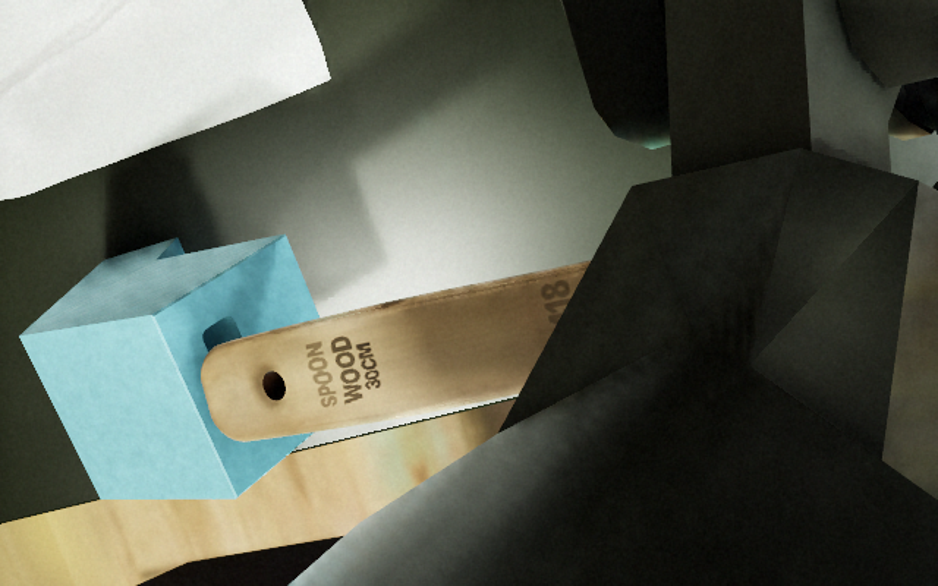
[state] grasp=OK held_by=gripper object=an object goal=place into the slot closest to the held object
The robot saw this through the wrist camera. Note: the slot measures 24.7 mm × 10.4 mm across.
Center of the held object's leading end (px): (214, 395)
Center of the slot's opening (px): (237, 372)
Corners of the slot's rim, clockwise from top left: (199, 333), (231, 312), (273, 408), (244, 432)
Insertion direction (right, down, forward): [-0.80, 0.11, 0.59]
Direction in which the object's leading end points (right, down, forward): [-0.81, 0.19, 0.56]
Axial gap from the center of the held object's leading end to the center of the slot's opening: 2.1 mm
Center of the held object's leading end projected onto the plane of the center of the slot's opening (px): (208, 396)
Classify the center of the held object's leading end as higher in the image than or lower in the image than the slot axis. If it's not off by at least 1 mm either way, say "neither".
Lower
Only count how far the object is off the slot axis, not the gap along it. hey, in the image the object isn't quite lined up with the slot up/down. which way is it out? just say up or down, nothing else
down
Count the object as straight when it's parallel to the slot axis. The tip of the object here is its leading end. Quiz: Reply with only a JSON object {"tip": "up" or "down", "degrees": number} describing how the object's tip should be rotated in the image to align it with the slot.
{"tip": "up", "degrees": 5}
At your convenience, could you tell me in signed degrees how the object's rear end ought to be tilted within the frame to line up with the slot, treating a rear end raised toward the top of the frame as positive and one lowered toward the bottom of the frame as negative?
-5°
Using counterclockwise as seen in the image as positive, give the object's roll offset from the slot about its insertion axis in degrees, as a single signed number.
-14
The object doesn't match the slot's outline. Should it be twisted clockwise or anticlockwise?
anticlockwise
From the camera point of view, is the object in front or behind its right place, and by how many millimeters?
In front, 8.8 mm
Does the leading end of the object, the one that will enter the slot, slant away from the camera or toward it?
toward
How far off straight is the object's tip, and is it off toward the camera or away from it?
2°, toward the camera
